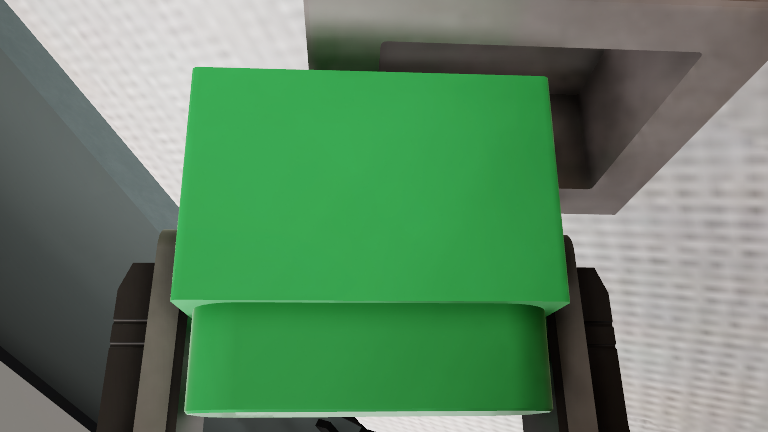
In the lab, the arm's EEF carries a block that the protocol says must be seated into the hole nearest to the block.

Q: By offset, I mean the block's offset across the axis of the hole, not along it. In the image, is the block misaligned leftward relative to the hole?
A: Yes

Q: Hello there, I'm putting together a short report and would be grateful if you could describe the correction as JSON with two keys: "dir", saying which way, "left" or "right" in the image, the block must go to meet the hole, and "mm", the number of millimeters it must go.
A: {"dir": "right", "mm": 31.8}

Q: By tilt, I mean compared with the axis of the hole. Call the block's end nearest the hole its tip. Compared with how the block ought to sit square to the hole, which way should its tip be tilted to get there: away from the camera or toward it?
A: Away from the camera

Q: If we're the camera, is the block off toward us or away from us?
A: toward us
